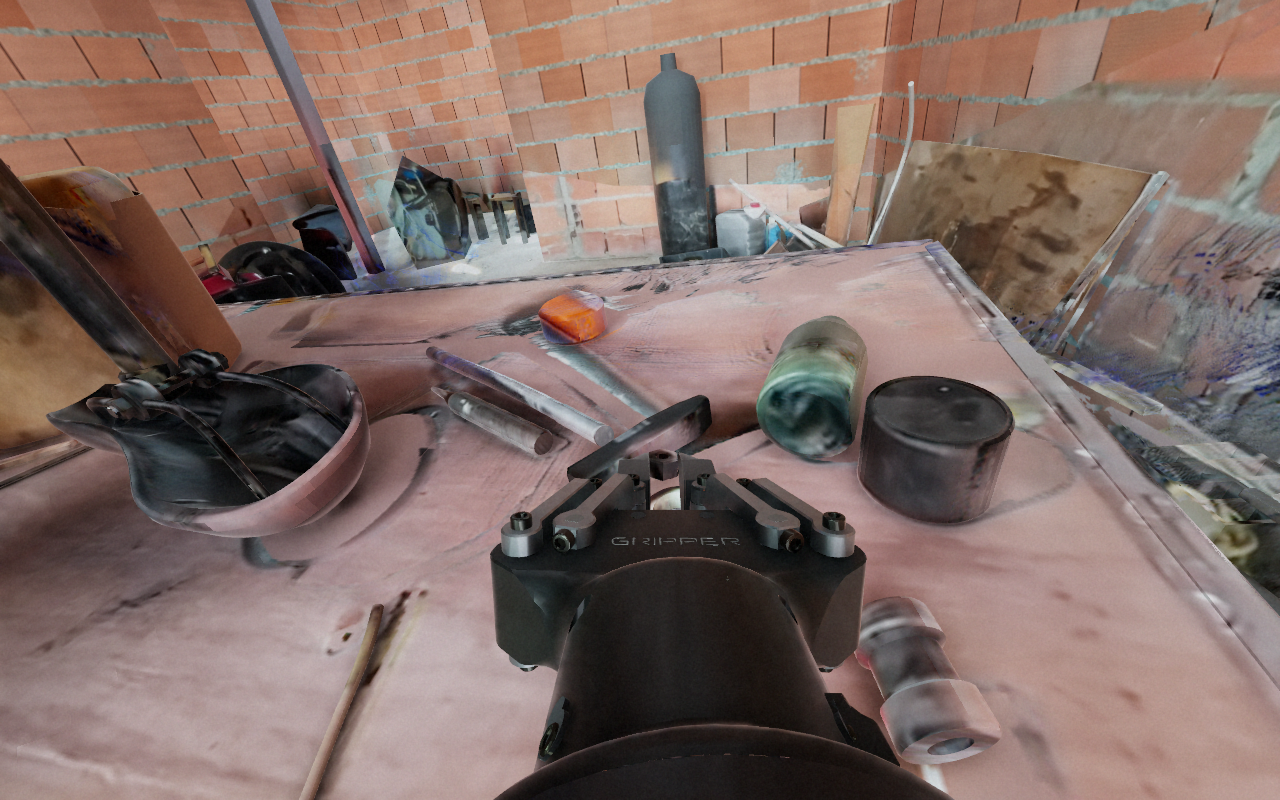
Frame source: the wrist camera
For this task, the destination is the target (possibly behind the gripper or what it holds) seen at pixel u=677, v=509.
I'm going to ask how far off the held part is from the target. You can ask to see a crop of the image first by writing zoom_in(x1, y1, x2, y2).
zoom_in(590, 440, 730, 580)
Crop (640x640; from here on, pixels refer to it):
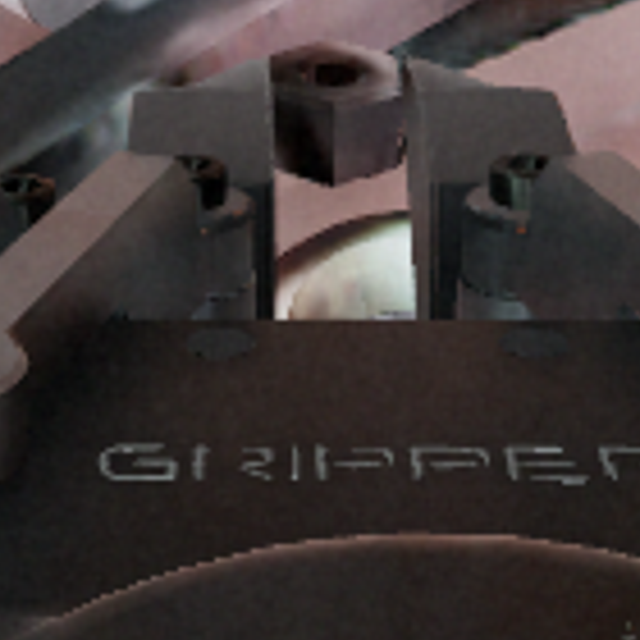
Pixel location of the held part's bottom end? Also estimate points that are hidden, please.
(331, 154)
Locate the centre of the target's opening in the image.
(400, 317)
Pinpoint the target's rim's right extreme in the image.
(511, 302)
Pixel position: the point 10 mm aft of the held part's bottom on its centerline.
(331, 69)
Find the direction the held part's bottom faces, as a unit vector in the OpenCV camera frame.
[0.01, 0.93, 0.36]
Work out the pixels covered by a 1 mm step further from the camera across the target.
6.4
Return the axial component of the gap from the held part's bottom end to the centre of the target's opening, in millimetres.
28.9 mm
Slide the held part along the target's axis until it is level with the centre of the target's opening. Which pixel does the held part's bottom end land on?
(360, 347)
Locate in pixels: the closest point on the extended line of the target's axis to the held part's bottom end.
(374, 124)
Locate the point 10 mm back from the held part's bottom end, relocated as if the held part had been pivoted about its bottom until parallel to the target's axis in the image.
(320, 80)
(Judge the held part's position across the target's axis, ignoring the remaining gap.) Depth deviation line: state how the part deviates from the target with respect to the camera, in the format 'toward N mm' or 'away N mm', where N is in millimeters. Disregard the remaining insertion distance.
toward 3.7 mm
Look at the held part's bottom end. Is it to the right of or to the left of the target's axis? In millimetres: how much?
left, 5.0 mm
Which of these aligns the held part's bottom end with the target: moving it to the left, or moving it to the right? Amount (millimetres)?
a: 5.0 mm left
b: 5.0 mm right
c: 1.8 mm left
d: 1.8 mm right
b
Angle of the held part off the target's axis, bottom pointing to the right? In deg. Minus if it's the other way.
-8
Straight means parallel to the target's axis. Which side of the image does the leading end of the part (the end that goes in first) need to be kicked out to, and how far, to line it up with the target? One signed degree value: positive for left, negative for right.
-8°
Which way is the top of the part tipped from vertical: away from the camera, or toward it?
away
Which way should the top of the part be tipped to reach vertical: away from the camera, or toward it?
toward
